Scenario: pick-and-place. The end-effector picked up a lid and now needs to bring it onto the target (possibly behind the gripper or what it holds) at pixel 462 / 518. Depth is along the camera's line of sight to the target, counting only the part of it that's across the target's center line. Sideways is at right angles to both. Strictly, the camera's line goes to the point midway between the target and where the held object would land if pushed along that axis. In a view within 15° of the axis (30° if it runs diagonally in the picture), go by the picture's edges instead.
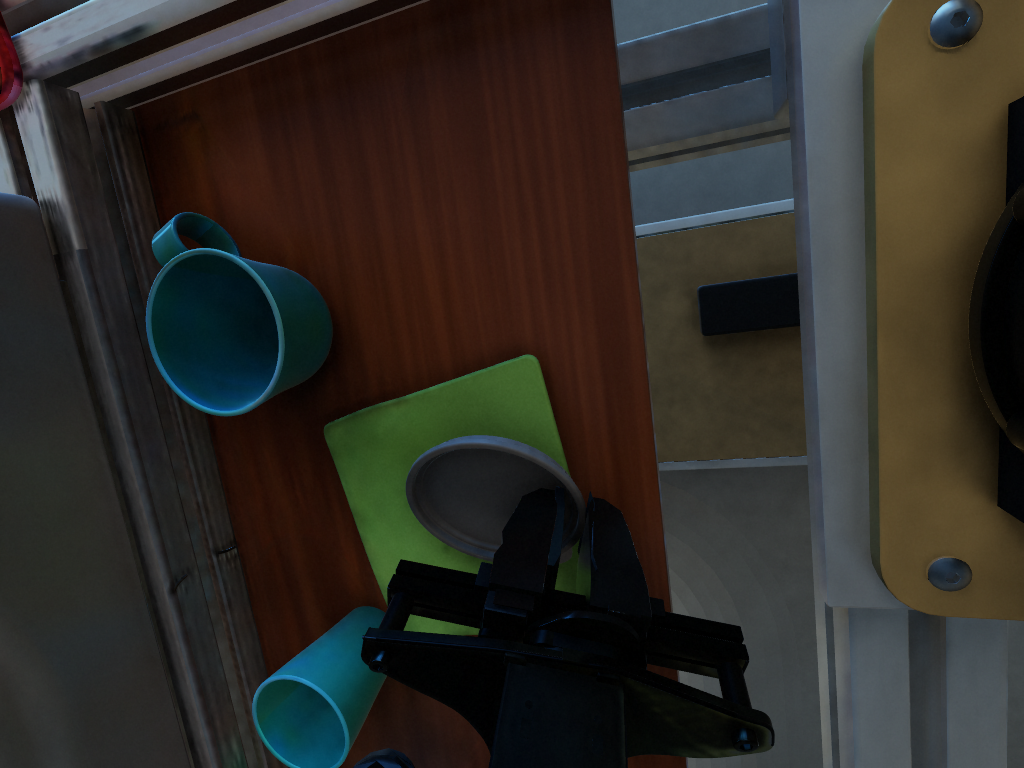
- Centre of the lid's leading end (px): [497, 495]
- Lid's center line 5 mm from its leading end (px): [494, 506]
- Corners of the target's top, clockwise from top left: [314, 424], [532, 352], [625, 622], [404, 655]
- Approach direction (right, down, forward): [0.27, -0.19, 0.95]
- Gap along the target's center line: 13.5 mm
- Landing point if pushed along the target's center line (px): [507, 481]
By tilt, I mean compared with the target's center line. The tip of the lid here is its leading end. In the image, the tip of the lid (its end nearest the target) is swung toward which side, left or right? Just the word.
left
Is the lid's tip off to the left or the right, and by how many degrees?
The left, 18°
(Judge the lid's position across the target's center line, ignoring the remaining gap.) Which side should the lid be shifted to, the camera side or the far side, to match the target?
The far side, 25.7 mm.
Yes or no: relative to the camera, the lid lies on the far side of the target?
No
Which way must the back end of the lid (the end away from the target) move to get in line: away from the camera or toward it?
Toward it
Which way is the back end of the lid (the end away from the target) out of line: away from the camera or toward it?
Away from the camera
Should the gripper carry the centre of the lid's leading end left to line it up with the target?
Yes
